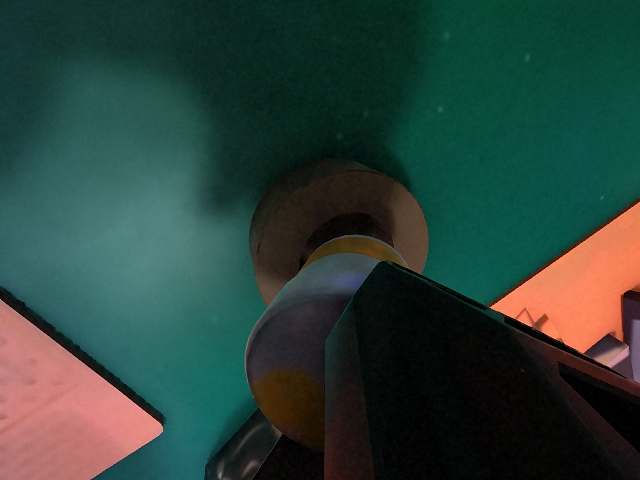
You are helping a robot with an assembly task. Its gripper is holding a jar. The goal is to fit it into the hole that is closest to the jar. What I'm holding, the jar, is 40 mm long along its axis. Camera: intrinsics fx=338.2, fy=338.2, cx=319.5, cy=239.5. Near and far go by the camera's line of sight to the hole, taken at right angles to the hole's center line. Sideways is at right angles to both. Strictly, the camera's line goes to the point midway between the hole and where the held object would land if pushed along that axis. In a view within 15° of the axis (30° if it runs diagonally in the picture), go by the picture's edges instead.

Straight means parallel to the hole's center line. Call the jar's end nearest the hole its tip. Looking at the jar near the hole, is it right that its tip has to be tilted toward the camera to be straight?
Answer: Yes
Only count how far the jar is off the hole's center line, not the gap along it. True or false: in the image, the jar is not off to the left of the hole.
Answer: False
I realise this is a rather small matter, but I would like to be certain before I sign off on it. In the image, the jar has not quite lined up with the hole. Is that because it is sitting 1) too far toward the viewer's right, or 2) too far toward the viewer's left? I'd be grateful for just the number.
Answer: 2
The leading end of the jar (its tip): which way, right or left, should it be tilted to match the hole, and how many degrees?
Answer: Left, 19°
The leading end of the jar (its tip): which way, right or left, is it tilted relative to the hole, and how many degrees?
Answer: Right, 19°
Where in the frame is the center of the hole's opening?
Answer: (348, 261)
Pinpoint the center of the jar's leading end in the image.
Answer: (355, 287)
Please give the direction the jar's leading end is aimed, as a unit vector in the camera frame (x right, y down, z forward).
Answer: [0.20, -0.30, 0.93]
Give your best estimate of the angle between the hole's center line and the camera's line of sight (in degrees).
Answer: 33°
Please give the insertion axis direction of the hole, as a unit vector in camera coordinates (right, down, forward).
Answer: [-0.28, -0.37, 0.89]
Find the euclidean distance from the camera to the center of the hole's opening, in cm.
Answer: 10.8 cm
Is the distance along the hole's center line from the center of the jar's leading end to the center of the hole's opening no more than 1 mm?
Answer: No
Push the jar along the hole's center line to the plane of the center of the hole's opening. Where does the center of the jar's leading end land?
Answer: (338, 264)
